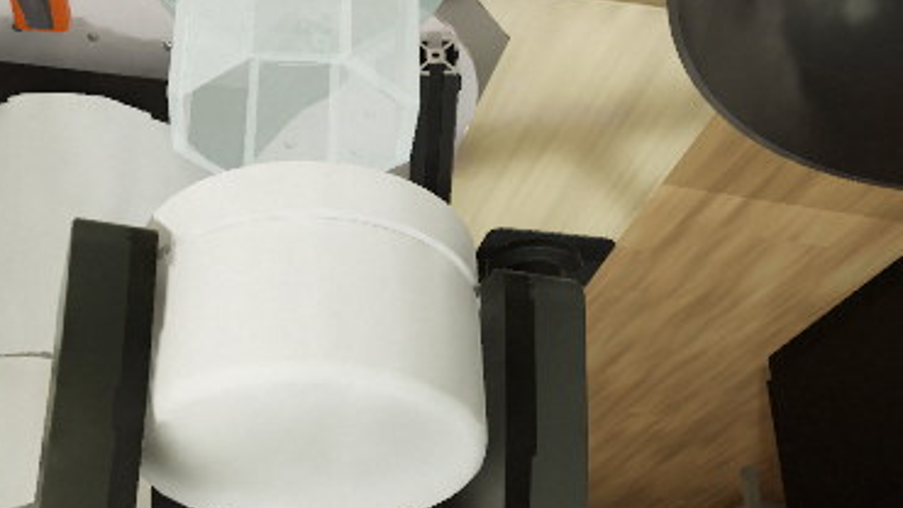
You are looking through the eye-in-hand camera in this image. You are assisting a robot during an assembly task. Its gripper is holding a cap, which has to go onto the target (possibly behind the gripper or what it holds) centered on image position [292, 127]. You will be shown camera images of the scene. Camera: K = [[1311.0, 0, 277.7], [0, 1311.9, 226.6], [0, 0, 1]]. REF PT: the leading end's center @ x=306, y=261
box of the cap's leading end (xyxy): [139, 156, 475, 346]
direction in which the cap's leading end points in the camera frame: [0.03, -0.81, 0.58]
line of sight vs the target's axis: 55°
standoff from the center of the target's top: 14.9 mm
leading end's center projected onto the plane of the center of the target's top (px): x=310, y=128
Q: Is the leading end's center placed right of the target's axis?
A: yes
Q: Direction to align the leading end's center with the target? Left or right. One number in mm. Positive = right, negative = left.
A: -1.8
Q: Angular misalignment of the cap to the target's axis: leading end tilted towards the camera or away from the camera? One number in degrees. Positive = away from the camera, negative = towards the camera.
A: 5
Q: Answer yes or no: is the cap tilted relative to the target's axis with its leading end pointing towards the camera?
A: no
